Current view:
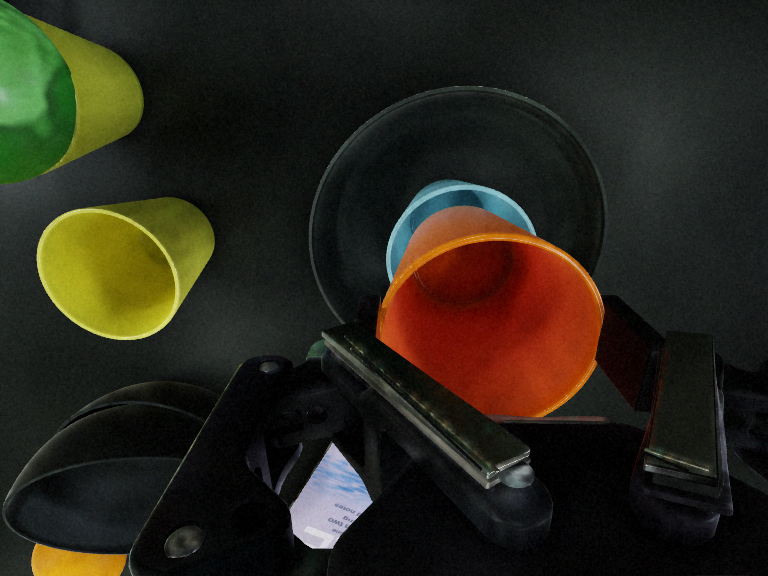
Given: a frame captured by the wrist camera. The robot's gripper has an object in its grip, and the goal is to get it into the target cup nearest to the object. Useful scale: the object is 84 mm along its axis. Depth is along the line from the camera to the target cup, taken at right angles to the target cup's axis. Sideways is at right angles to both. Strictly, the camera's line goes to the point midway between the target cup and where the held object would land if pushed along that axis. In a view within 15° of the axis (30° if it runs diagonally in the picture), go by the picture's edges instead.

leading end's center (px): [460, 257]
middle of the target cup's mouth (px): [461, 261]
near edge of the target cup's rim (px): [438, 195]
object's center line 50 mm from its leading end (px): [474, 300]
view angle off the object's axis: 22°
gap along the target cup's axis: 1 mm
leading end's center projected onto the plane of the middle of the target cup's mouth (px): [459, 256]
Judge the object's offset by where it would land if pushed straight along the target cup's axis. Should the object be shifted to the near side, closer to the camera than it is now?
No
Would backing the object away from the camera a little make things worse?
No
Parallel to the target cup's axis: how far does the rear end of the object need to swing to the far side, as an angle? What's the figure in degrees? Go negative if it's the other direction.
-1
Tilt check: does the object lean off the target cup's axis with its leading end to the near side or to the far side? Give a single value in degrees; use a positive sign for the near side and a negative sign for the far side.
+1
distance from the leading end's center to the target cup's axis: 3 mm
